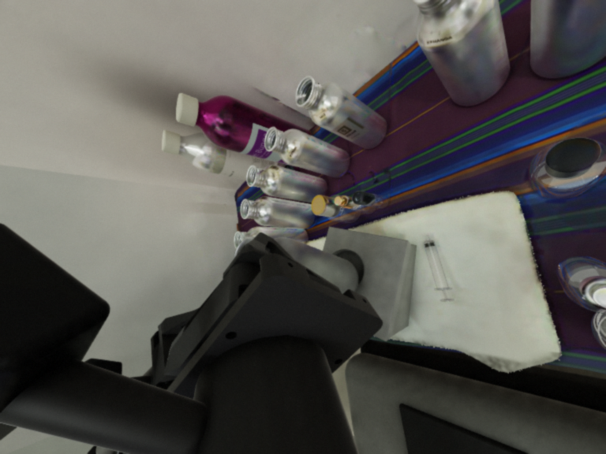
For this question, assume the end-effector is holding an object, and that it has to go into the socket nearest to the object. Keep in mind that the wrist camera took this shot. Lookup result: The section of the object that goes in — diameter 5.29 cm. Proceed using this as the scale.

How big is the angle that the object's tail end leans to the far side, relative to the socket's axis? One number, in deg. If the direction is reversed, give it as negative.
+7
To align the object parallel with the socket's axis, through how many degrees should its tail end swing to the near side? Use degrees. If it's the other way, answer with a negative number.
+7
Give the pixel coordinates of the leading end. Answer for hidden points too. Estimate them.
(340, 279)
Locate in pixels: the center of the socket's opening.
(343, 269)
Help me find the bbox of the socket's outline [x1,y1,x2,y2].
[325, 249, 364, 290]
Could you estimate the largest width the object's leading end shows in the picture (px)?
41 px
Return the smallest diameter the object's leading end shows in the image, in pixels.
36 px
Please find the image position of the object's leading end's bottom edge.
(336, 299)
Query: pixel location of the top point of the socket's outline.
(346, 249)
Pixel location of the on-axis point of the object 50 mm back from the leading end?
(318, 274)
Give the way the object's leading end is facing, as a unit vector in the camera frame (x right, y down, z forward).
[0.62, 0.29, 0.73]
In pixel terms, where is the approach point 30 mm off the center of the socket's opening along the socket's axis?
(334, 267)
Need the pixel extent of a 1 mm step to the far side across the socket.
0.7
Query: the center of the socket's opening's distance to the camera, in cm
28.9 cm
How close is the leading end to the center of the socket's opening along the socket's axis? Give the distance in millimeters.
Unclear at this size: probably 0 to 20 mm. A closer look would help.
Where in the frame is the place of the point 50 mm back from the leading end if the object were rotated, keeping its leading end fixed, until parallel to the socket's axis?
(322, 277)
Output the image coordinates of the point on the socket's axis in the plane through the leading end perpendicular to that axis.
(342, 268)
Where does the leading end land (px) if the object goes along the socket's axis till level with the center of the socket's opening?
(341, 279)
